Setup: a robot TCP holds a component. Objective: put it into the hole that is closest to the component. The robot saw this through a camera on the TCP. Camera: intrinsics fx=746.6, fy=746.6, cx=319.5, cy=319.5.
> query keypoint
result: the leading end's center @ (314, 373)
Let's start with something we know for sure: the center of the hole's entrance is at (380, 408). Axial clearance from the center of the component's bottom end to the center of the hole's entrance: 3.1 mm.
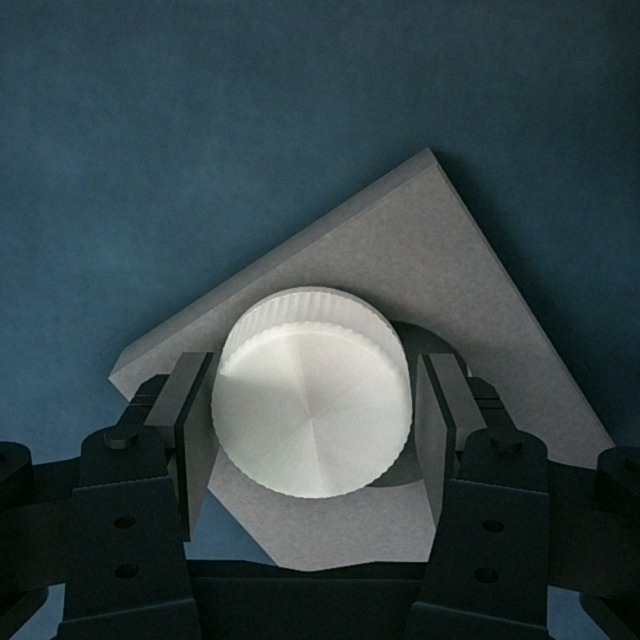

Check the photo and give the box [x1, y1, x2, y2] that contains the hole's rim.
[285, 319, 477, 487]

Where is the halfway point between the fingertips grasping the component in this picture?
(317, 405)

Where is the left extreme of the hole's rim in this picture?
(284, 413)

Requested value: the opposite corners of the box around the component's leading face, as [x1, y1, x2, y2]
[221, 285, 406, 452]

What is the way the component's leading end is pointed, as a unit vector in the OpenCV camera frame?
[0.02, -0.40, 0.92]

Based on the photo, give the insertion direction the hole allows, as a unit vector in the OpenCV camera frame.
[0.01, -0.41, 0.91]

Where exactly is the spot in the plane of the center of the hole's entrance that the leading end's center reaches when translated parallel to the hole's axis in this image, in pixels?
(314, 366)

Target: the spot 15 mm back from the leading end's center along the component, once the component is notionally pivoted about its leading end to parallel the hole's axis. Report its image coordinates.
(313, 408)

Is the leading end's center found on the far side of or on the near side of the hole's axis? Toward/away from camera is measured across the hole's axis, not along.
Near side

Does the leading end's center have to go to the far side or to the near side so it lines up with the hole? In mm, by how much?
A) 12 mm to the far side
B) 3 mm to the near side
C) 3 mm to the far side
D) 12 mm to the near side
A

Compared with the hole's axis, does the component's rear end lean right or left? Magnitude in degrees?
Left, 1°

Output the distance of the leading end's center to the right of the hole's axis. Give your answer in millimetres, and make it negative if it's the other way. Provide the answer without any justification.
-14

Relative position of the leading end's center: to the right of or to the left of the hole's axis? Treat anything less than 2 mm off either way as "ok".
Left

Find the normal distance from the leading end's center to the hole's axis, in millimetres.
19 mm
